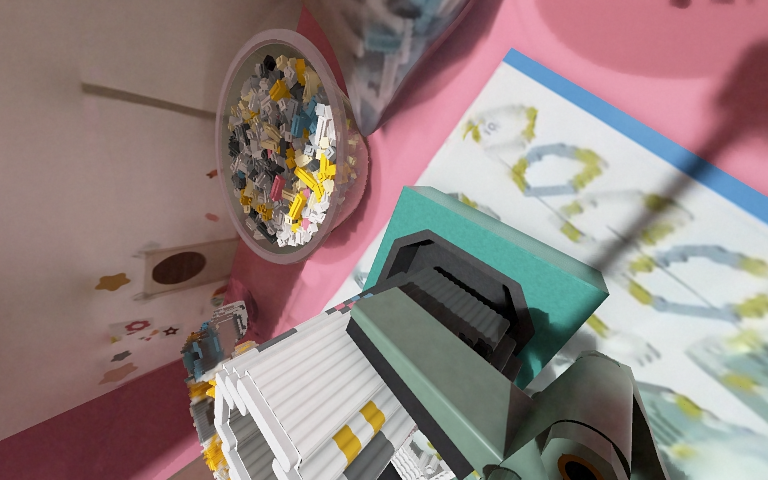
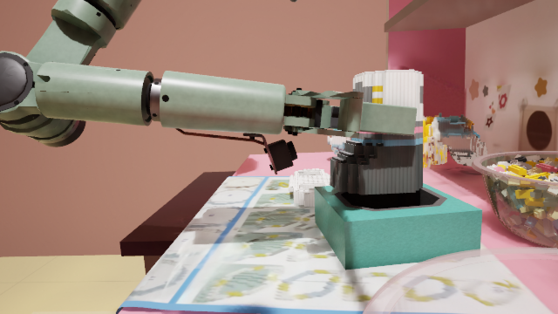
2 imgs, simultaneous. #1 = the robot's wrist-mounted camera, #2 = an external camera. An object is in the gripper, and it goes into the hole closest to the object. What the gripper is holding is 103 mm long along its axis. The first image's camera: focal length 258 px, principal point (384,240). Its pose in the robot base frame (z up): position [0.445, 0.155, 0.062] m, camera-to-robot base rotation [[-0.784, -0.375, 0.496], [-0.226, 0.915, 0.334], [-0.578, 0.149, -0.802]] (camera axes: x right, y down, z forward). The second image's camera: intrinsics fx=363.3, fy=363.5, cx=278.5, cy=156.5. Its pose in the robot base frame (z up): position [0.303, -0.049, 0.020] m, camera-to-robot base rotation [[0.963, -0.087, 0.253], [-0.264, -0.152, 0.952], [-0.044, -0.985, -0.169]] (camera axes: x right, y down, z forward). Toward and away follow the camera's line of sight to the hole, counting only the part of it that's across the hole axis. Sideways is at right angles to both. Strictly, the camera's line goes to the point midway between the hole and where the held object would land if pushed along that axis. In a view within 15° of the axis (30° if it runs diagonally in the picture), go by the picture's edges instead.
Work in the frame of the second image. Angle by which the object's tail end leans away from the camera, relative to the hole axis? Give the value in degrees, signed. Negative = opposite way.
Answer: 3

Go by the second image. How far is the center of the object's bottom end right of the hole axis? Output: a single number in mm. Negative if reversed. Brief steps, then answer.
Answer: Leading end at (374,186), hole at (388,196)
Gap along the axis ≈ 7.4 mm
Pushed straight in, it lands at (374,194)
Its miss has a component of 13.7 px left
Scale that way ≈ 1.12 px/mm
Offset = 13.7 / 1.12 = 12.2 mm
Answer: -12.2

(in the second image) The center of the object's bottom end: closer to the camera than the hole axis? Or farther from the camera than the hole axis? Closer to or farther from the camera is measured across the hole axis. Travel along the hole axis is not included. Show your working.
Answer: The second image: leading end at (374,186), hole at (388,196)
The first image: leading end at (441,332), hole at (440,305)
Let g be the gap along the axis, d the offset away from the second image's camera, and s the offset to the right in the second image
s ≈ -12.2 mm
In the second image it looks 8.5 mm out along the axis: 0.96 g + 0.28 d + 0.01 s = 8.5
In the first image it looks 9.6 mm out along the axis: 0.54 g + 0.84 d - 0.1 s = 9.6
Solving: g = 7.5 mm, d = 5.2 mm
Answer: Farther

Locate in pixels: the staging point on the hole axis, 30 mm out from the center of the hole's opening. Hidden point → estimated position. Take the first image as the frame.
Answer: (416,326)

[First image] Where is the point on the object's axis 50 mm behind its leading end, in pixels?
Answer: (389,385)

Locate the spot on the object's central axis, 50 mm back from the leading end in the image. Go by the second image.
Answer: (375,133)

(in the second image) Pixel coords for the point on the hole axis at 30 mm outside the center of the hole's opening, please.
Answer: (388,164)

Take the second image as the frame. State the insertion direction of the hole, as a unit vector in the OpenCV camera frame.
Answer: [0.04, 0.98, 0.17]

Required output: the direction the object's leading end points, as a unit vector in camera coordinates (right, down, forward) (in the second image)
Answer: [0.02, 0.99, 0.11]

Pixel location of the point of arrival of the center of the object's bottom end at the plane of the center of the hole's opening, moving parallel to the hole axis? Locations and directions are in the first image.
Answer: (446,327)
